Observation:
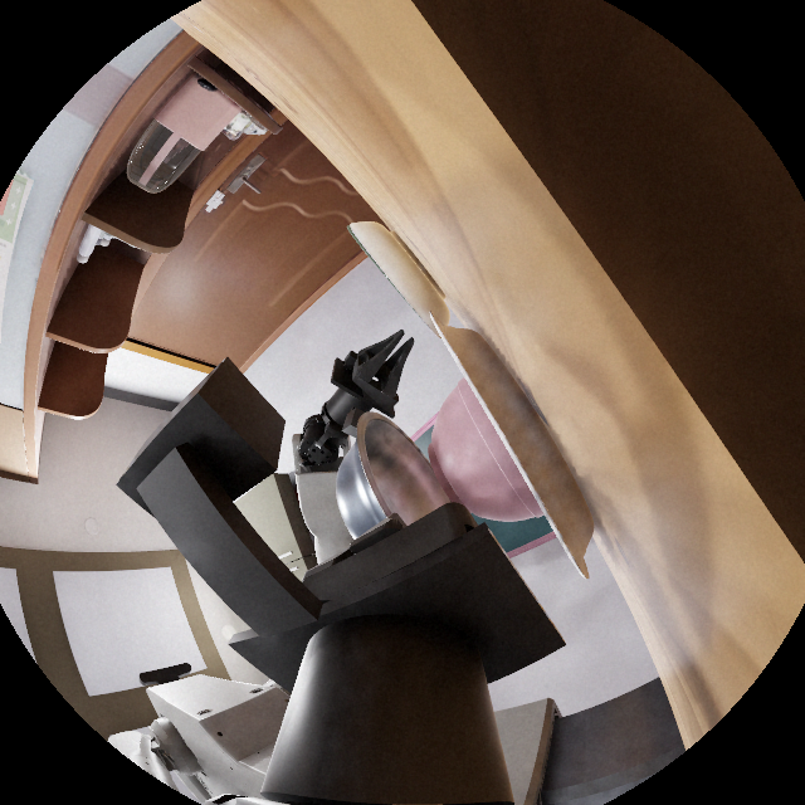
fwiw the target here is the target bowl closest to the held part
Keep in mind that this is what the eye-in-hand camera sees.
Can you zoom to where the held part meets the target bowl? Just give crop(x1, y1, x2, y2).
crop(280, 330, 540, 590)
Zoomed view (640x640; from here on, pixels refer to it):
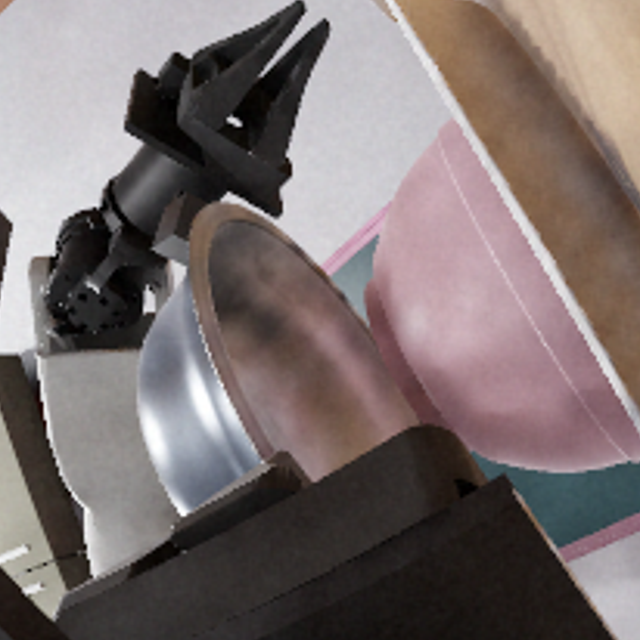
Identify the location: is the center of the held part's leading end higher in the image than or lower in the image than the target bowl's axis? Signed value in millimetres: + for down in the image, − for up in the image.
-3.4
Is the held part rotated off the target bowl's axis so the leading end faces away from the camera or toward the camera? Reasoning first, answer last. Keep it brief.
Leading end at (349,393)
50 mm back along its center line: (232,460)
If it were straight, that would be at (235,454)
The difference has a component of 5.3 px toward the camera
At about 1.48 px/mm, that's 5.3 / 1.48 = 3.6 mm
Its back end leans asin(3.6 / 50) = 4° that way, so its leading end points away from the camera
Answer: Away
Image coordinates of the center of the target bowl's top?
(422,364)
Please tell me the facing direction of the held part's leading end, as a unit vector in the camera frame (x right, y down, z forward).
[0.80, -0.56, -0.21]
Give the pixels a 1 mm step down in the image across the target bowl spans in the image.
3.0
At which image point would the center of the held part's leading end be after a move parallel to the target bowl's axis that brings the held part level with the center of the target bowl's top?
(412,358)
